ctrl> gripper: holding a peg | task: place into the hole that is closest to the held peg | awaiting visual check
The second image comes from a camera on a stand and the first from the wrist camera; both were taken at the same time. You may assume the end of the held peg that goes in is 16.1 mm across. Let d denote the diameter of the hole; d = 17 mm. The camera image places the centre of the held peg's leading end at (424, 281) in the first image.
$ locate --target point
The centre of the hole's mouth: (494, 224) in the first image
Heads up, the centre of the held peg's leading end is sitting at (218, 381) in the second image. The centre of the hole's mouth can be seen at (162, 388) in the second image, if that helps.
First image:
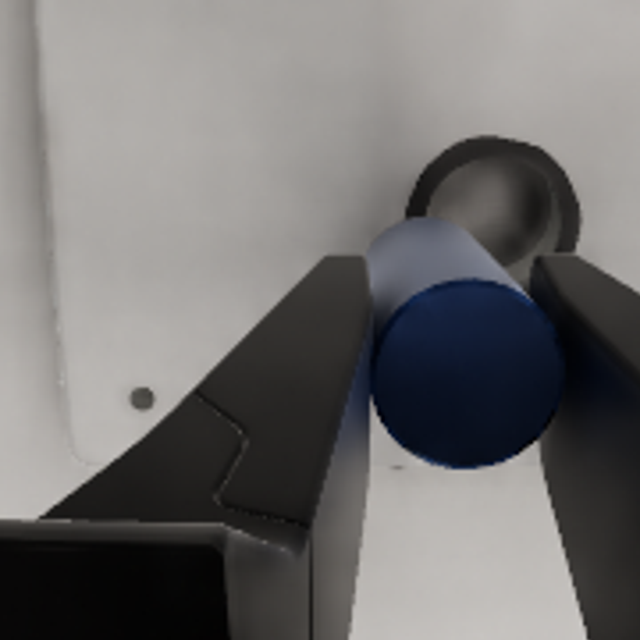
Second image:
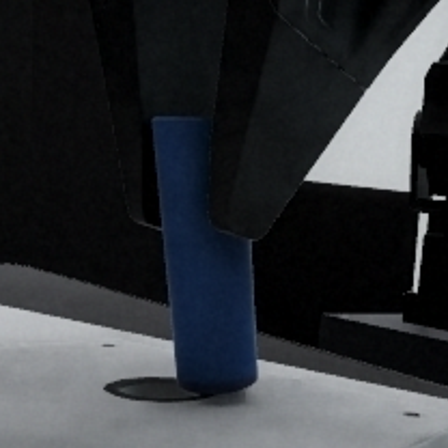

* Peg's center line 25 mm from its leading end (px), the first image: (442, 318)
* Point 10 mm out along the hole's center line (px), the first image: (505, 248)
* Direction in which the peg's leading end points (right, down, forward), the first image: [0.01, -0.15, 0.99]
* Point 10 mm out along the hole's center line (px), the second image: (164, 339)
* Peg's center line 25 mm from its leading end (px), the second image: (208, 258)
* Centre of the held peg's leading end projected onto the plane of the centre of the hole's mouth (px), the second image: (217, 391)
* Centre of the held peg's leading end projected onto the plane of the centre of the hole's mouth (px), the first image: (422, 275)
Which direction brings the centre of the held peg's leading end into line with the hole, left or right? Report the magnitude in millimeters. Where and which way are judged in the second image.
10.8 mm left
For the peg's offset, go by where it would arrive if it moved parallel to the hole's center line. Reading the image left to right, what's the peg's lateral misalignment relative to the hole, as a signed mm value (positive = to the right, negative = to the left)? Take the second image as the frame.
+10.8 mm
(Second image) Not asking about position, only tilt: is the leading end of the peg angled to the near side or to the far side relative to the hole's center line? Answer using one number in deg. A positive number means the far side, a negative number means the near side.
7.1
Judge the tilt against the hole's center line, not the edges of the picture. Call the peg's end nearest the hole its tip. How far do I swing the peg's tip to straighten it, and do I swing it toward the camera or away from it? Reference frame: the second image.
7.1°, toward the camera
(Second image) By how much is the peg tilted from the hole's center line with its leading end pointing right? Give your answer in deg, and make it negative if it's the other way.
6.9
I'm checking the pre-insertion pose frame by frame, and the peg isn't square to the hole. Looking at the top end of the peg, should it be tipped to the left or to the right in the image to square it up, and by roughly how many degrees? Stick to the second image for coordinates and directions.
To the right, about 6.9°
